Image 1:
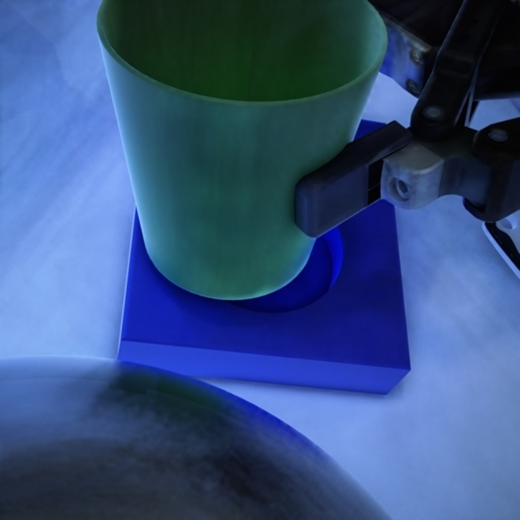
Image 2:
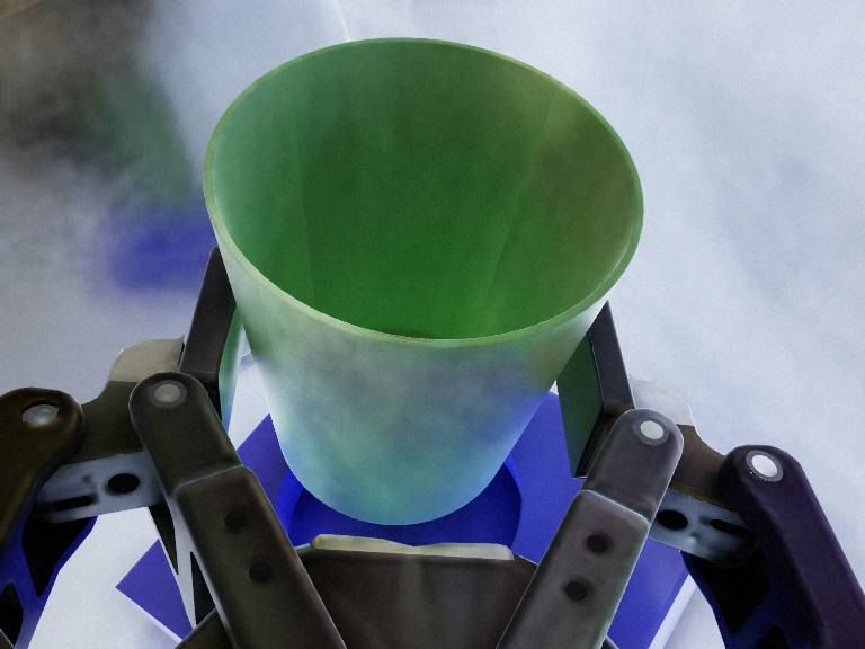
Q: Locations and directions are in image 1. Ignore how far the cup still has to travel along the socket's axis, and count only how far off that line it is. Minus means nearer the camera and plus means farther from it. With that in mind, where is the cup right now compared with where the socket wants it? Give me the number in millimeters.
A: -12.9 mm
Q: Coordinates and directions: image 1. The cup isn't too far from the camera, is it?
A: No, it isn't.
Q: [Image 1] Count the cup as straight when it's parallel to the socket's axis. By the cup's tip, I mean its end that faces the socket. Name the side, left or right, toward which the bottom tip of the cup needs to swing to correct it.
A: left
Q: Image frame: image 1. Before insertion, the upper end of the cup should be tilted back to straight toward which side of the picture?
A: Right
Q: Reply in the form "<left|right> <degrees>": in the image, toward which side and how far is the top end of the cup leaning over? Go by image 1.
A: left 11
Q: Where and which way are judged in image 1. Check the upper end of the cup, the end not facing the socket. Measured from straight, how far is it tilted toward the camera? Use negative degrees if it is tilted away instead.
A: -10°
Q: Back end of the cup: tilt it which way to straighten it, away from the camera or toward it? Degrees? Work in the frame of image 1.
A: Toward the camera, 10°
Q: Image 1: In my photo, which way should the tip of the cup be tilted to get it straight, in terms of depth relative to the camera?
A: Away from the camera
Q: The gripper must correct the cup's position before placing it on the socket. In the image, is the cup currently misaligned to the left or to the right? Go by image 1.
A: To the left
